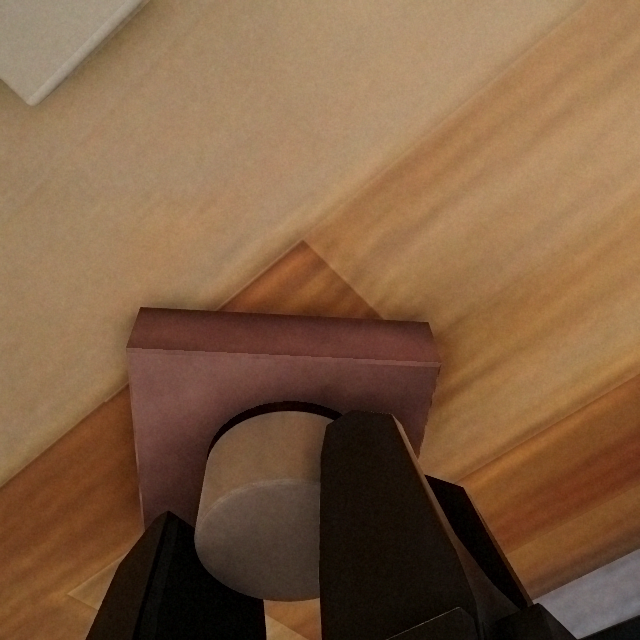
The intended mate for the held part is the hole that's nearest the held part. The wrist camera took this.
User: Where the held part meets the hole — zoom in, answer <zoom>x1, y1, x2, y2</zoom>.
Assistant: <zoom>150, 250, 480, 580</zoom>
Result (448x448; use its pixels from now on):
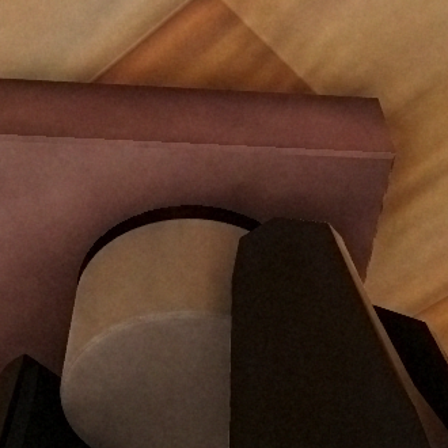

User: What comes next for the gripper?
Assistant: Shift the held part 1.6 mm away from the viewer. Then slide it straight in.

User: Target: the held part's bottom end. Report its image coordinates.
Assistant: (190, 302)

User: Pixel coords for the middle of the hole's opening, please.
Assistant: (189, 290)

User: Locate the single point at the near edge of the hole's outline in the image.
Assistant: (189, 205)

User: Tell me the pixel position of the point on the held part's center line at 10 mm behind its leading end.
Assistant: (188, 369)

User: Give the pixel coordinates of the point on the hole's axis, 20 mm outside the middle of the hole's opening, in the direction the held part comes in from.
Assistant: (189, 430)

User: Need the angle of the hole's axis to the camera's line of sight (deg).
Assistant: 46

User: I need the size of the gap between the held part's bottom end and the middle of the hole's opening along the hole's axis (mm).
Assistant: 3.4

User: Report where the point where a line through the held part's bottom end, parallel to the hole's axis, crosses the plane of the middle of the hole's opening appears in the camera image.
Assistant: (190, 281)

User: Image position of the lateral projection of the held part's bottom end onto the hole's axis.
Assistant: (189, 311)
